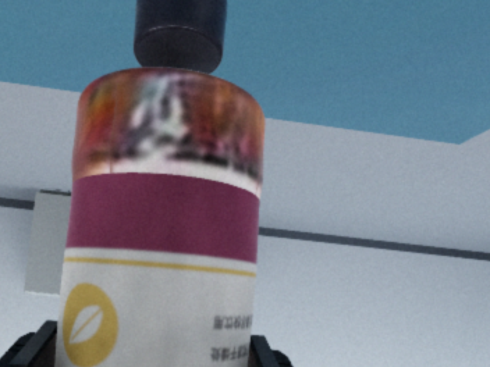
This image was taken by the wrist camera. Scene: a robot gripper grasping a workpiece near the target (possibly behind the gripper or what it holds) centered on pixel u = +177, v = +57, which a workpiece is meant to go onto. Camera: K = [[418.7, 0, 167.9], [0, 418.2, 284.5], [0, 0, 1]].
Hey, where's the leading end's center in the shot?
[172, 106]

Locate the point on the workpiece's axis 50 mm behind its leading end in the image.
[159, 252]

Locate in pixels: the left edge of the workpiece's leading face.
[85, 98]

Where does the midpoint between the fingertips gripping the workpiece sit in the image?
[154, 353]

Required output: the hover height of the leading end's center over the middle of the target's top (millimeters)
15.2 mm

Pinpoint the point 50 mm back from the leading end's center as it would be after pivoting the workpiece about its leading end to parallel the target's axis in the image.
[158, 250]

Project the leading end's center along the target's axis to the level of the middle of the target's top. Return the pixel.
[175, 65]

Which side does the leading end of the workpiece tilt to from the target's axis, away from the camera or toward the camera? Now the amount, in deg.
Toward, 6°

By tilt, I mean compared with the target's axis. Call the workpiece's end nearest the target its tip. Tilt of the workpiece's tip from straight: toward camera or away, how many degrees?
Toward, 6°

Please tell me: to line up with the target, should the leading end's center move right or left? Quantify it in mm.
Right, 0.2 mm

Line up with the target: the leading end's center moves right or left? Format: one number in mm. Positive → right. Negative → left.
+0.2

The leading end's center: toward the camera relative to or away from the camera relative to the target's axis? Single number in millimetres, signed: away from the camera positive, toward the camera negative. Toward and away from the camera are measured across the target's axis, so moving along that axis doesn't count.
+4.1

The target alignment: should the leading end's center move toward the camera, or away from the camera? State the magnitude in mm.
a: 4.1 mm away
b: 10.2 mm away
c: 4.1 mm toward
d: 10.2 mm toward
c

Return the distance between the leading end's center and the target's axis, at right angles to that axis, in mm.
4.1 mm
